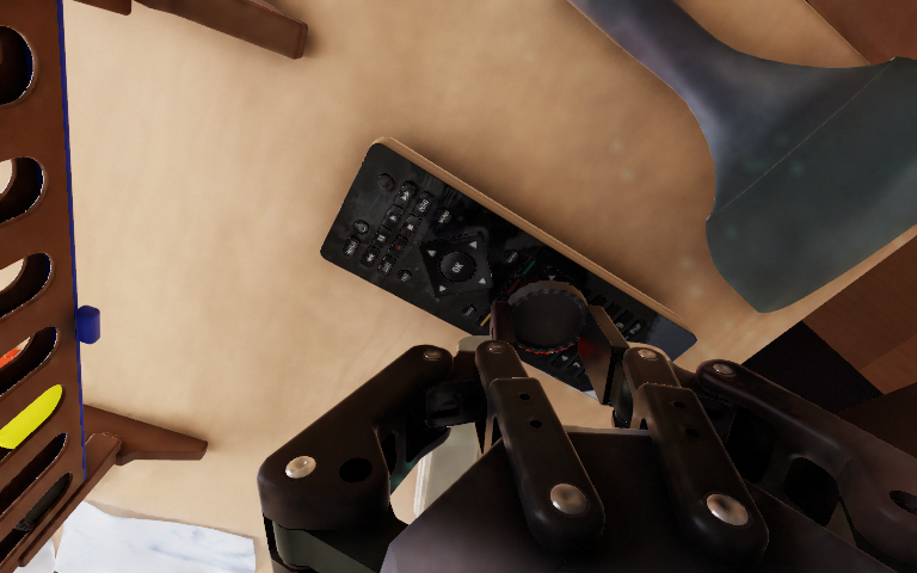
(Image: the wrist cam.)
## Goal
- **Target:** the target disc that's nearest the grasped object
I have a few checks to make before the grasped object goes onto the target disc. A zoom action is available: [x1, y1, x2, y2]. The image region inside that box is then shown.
[450, 200, 650, 400]
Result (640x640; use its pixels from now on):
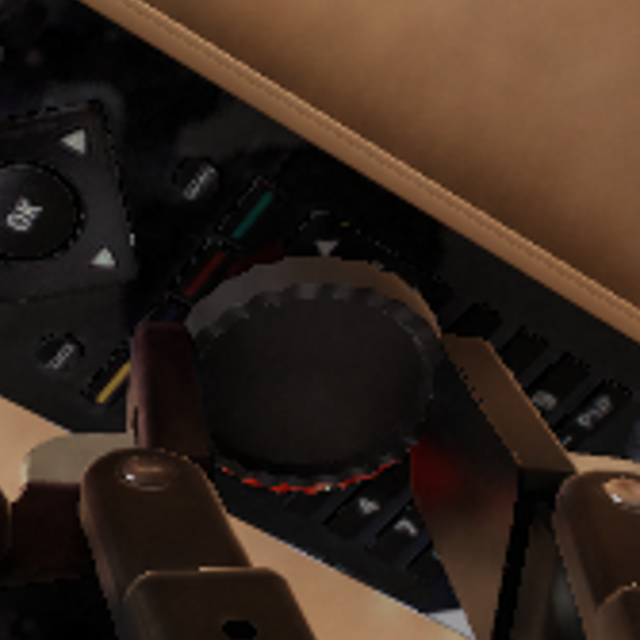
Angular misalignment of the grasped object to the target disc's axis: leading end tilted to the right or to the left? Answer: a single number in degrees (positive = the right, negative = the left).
1.8
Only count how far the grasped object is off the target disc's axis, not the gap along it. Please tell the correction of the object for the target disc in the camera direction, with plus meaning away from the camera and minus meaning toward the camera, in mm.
+9.2 mm
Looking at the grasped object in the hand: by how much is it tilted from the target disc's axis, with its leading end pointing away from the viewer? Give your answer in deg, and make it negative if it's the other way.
-4.6
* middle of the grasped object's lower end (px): [303, 359]
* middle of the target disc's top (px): [311, 398]
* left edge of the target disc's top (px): [186, 422]
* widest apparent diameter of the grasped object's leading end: 271 px
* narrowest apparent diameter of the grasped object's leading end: 201 px
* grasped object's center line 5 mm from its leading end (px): [308, 386]
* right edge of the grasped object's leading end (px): [439, 335]
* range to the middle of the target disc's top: 17.8 cm
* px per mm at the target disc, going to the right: 7.8
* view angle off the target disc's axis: 38.0 degrees
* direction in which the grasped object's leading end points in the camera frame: [0.05, -0.60, 0.80]
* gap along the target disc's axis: 3.9 mm
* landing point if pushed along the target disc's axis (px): [299, 342]
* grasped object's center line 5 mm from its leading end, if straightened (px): [309, 383]
